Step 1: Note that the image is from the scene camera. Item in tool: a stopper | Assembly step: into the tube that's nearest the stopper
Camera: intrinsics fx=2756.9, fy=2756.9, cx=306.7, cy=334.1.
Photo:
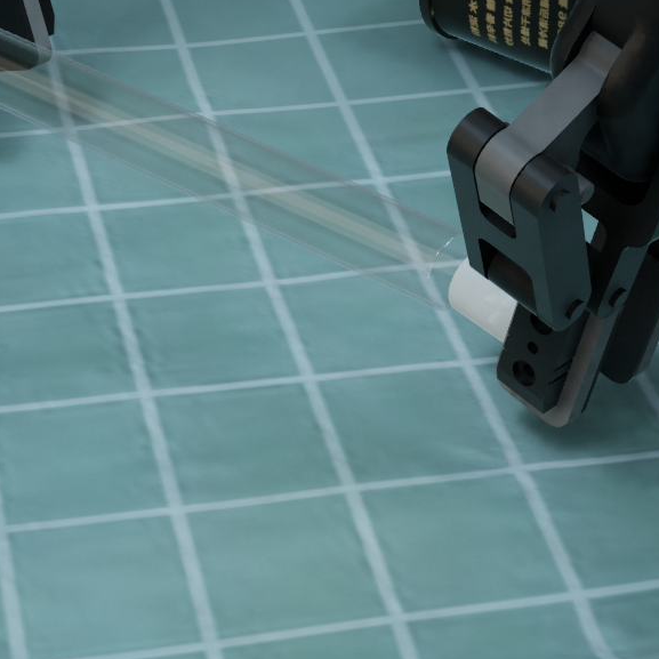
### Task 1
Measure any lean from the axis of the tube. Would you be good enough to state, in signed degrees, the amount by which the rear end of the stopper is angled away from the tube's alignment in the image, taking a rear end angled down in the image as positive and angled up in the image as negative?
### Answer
+6°
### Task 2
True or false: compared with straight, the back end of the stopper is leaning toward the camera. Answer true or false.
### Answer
false
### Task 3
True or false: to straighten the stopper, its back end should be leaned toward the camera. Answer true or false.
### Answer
true
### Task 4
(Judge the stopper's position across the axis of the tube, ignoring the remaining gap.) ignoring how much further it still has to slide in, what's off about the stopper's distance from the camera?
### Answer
it's too far
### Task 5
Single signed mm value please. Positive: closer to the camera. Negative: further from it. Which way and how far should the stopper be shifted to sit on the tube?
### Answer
2.9
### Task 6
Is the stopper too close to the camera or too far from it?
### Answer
Too far
